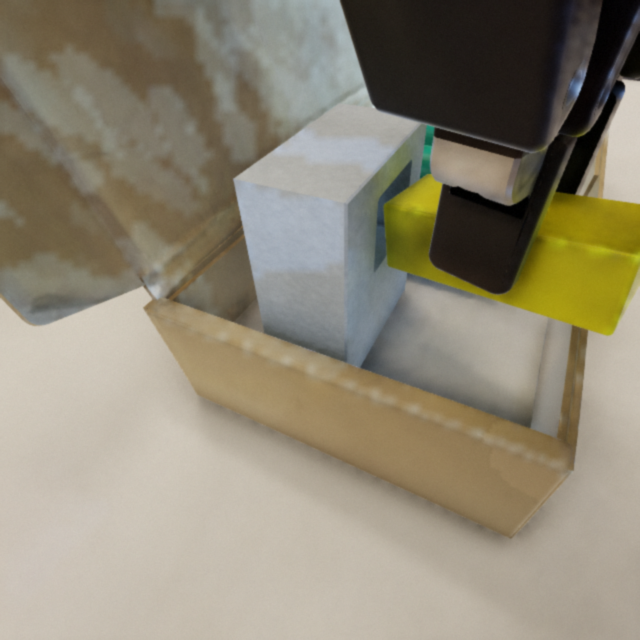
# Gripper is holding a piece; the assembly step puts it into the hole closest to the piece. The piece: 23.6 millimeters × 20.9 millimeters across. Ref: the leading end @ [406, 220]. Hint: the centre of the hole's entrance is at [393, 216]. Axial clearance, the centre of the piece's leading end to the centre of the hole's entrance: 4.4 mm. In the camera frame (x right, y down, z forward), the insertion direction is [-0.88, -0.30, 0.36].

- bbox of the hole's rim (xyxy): [373, 157, 412, 274]
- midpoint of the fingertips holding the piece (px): [496, 248]
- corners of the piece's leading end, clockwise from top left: [381, 203], [427, 172], [426, 233], [385, 267]
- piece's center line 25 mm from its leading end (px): [485, 238]
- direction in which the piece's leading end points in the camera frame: [-0.73, -0.34, 0.60]
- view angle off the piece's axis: 59.9°
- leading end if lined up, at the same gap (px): [406, 219]
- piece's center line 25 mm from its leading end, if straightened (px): [490, 238]
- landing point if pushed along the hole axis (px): [392, 217]
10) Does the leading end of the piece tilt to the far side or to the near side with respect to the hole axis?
far side
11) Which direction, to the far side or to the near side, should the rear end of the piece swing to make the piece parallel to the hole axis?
far side
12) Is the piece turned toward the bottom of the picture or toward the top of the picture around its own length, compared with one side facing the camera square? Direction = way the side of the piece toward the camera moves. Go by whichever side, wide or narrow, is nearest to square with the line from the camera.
down
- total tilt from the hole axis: 16.6°
